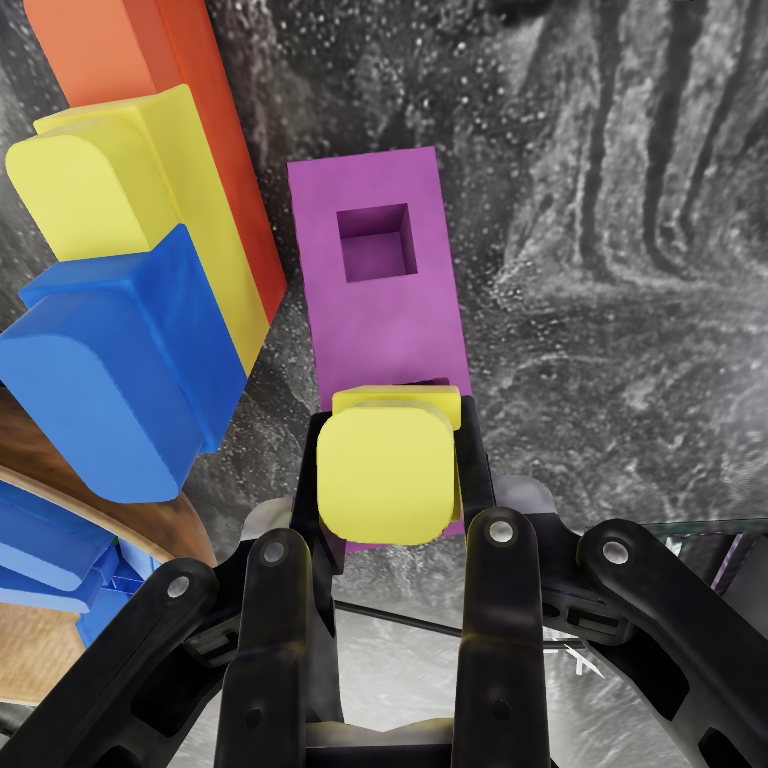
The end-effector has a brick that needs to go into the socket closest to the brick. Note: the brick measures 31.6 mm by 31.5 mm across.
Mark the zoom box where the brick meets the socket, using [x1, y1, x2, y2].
[300, 330, 520, 550]
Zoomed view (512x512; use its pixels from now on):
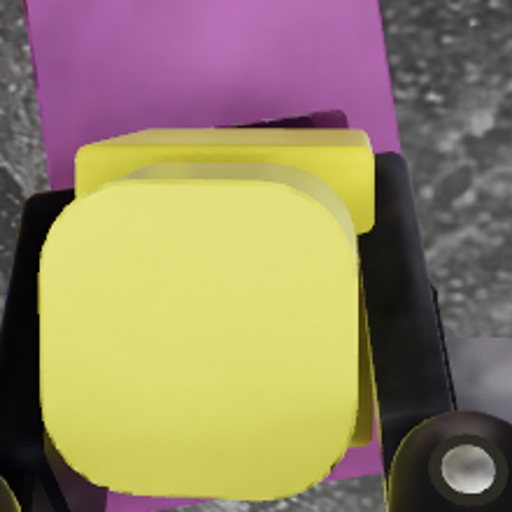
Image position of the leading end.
(252, 243)
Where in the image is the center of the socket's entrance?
(246, 243)
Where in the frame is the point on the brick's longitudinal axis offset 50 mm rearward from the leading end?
(206, 321)
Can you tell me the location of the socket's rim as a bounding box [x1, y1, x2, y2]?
[110, 107, 381, 381]
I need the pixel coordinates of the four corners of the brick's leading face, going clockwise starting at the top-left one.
(139, 128), (368, 129), (368, 360), (141, 353)
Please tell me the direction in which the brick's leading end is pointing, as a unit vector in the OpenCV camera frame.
[0.14, -0.04, 0.99]
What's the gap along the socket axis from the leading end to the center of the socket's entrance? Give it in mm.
Can't tell exactly from nearly end-on: roughly 0 to 11 mm. A look from the side would settle it.
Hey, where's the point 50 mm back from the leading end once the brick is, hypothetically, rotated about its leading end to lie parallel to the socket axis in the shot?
(313, 283)
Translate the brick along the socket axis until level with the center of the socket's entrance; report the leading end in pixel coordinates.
(246, 239)
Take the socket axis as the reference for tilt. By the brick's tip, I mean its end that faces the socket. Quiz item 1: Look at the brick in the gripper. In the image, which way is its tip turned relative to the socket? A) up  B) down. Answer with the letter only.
A
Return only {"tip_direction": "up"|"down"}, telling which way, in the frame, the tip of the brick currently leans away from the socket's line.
{"tip_direction": "up"}
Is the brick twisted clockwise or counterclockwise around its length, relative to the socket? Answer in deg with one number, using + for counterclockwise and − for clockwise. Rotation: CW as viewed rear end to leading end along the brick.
-8.4
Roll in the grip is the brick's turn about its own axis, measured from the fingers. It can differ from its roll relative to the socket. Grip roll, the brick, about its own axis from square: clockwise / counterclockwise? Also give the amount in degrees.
clockwise, 7.1 deg
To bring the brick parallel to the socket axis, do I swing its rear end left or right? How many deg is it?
right, 11.5 deg
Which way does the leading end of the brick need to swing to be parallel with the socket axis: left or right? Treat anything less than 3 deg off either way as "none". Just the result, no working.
left
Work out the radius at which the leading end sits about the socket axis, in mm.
1 mm
